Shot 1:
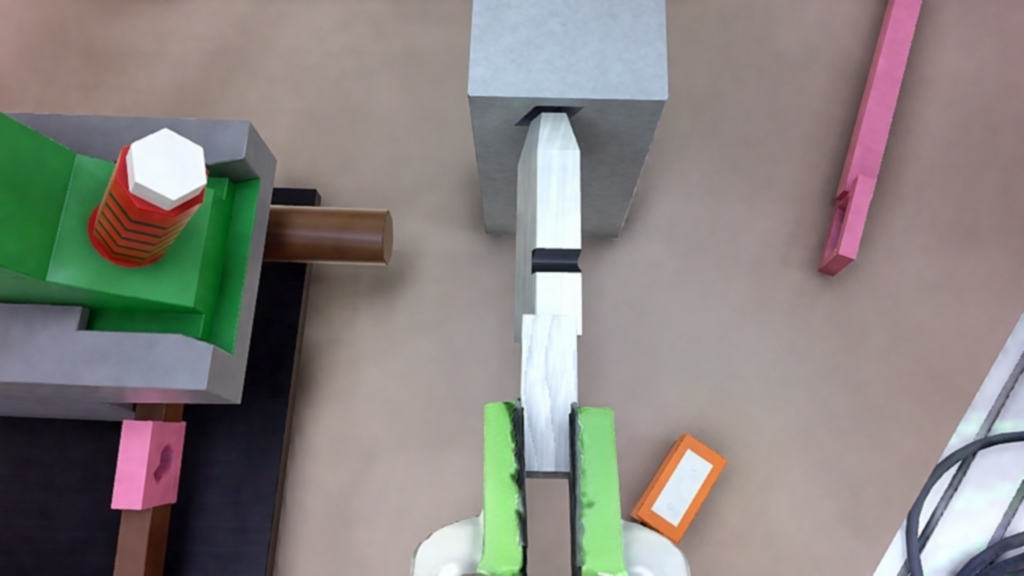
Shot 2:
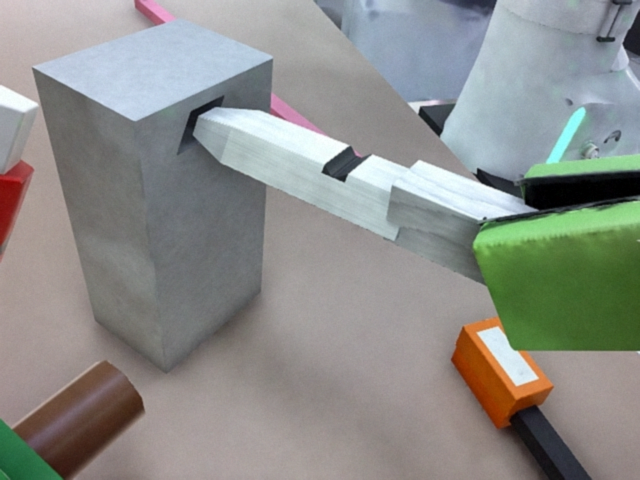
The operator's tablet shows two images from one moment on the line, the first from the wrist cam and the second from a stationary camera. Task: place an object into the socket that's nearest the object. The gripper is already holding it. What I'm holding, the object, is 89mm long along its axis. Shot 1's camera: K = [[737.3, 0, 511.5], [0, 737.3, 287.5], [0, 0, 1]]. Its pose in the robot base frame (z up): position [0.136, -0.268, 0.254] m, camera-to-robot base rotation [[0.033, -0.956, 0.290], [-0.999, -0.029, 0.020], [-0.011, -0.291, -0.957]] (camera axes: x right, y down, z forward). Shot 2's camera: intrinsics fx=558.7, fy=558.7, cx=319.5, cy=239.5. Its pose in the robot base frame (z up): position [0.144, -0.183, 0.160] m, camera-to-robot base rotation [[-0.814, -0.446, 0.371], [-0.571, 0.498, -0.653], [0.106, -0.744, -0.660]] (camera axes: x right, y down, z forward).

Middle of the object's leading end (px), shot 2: [203, 120]
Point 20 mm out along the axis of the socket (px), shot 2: [262, 155]
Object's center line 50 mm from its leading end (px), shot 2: [377, 193]
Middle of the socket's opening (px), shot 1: [548, 116]

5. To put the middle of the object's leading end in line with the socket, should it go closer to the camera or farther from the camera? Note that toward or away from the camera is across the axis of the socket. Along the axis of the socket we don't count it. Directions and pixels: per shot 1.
Farther
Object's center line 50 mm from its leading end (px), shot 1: [547, 302]
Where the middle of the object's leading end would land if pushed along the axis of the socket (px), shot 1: [548, 113]
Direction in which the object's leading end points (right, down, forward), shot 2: [-0.83, -0.40, 0.40]
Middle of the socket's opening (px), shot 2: [200, 124]
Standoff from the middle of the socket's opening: 1 mm
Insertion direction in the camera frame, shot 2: [-0.81, -0.45, 0.37]
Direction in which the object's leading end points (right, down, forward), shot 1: [0.02, -0.94, 0.34]

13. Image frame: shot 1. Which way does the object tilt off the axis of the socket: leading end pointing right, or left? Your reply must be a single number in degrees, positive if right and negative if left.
-1
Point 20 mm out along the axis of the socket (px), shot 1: [546, 187]

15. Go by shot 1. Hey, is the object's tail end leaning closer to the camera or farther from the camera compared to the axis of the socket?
Closer
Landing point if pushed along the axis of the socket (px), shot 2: [200, 119]
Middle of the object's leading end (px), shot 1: [548, 116]
